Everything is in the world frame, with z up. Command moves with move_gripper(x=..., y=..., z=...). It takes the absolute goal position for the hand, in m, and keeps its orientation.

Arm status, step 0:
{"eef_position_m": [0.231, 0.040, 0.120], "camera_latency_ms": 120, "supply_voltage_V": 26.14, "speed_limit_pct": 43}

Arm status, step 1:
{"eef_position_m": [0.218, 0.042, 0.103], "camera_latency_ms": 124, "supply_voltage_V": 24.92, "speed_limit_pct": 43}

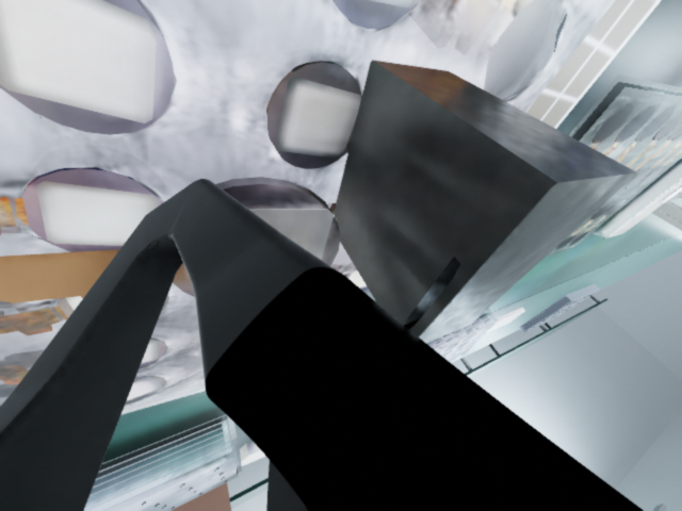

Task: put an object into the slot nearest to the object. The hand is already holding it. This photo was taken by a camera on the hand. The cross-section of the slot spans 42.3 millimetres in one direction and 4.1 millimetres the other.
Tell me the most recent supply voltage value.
24.92 V
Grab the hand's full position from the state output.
[0.218, 0.042, 0.103]
